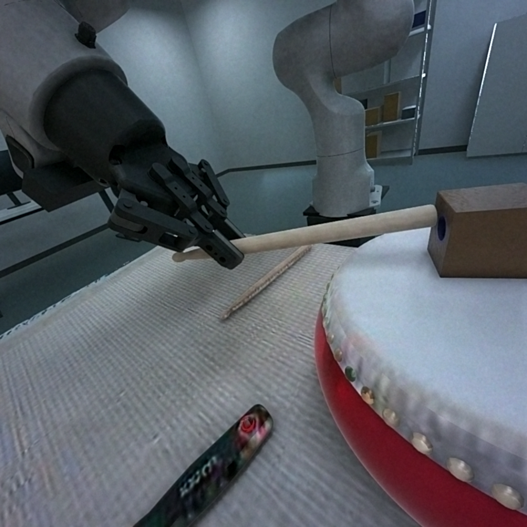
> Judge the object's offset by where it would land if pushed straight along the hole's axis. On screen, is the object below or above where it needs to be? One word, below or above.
above
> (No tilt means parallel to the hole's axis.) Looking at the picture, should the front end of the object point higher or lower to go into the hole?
lower
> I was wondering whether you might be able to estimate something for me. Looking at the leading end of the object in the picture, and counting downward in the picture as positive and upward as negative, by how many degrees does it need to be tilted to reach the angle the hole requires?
+6°
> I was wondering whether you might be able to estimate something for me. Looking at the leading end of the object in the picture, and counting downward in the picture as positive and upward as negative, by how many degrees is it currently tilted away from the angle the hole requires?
-6°
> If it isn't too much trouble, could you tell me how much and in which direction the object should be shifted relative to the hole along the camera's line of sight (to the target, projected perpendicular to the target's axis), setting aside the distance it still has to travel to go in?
4.4 mm toward the camera
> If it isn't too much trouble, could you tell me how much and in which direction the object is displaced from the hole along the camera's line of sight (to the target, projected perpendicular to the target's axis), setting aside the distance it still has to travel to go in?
4.4 mm away from the camera
